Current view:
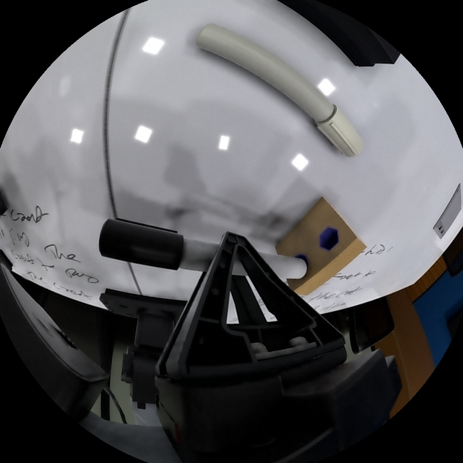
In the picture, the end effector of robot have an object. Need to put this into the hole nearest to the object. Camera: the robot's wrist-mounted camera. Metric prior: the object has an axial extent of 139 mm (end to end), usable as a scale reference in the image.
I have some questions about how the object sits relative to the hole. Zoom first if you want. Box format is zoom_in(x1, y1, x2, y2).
zoom_in(240, 230, 340, 330)
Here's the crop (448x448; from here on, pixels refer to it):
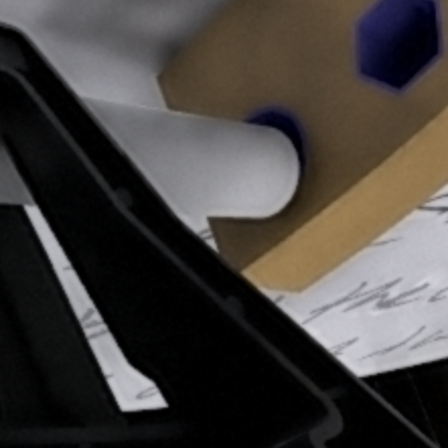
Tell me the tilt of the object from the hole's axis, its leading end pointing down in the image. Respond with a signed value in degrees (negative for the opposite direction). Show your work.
Leading end at (267, 172)
30 mm back along its center line: (152, 161)
If it were straight, that would be at (153, 137)
The difference has a component of 22.8 px down in the image
At about 6.21 px/mm, that's 22.8 / 6.21 = 3.7 mm
Its tail end leans asin(3.7 / 30) = 7° that way, so its leading end points up in the image
Answer: -7
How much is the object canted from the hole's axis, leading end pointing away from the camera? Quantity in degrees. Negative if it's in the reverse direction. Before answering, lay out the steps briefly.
Leading end at (267, 172)
30 mm back along its center line: (152, 161)
If it were straight, that would be at (153, 137)
The difference has a component of 5.3 px closer to the camera
At about 4.01 px/mm, that's 5.3 / 4.01 = 1.3 mm
Its tail end leans asin(1.3 / 30) = 2° that way, so its leading end points farther from the camera
Answer: 2
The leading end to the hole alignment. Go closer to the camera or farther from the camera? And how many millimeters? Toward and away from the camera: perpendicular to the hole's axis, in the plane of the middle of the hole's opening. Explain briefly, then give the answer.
Leading end at (267, 172), hole at (263, 160)
Gap along the axis ≈ 2.5 mm
Pushed straight in, it lands at (274, 175)
Its miss has a component of 15.9 px closer to the camera
Scale that way ≈ 3.89 px/mm
Offset = 15.9 / 3.89 = 4.1 mm
Answer: Farther, 4.1 mm
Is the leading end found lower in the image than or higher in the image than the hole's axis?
Lower
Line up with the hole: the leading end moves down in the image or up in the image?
Up
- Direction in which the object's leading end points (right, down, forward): [0.87, 0.20, 0.45]
